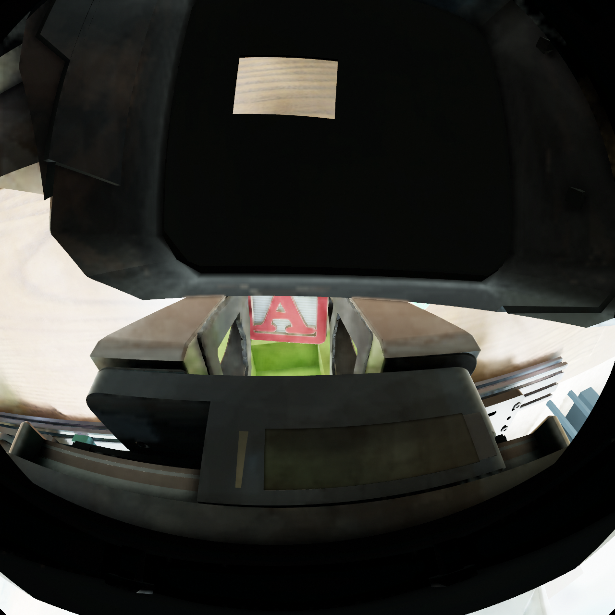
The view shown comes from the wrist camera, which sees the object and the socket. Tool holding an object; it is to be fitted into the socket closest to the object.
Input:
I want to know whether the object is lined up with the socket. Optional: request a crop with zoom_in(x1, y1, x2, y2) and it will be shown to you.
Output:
zoom_in(210, 220, 430, 440)
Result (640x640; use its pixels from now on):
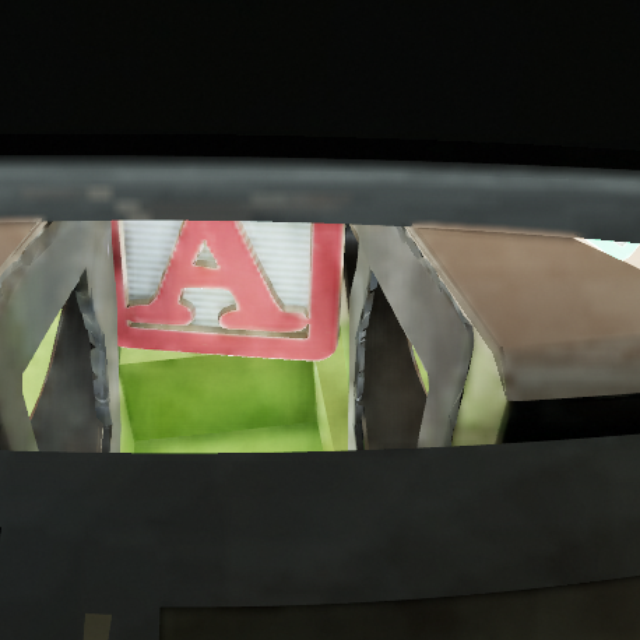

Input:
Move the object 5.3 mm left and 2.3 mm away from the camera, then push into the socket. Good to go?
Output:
Not yet. Tilt the object's tail end 5° left, pivoting on its leading end. Twist it 10° counterclockwise, as seen from its tail end. Then make that move, and slide it straight in.

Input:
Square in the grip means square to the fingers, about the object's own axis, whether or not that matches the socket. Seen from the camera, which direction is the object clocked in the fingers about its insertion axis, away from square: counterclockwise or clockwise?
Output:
clockwise

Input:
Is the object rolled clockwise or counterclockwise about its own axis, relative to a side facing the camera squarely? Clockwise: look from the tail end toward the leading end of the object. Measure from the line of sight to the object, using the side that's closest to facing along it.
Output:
clockwise

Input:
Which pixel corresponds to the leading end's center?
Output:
(234, 293)

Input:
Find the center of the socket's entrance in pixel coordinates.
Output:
(216, 418)

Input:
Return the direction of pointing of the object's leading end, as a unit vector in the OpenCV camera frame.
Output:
[-0.01, 0.87, 0.49]

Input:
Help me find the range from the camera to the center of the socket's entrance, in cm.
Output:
13.7 cm

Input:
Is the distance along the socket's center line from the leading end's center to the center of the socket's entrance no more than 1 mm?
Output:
no

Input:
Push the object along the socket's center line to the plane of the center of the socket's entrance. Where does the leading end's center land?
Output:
(251, 423)
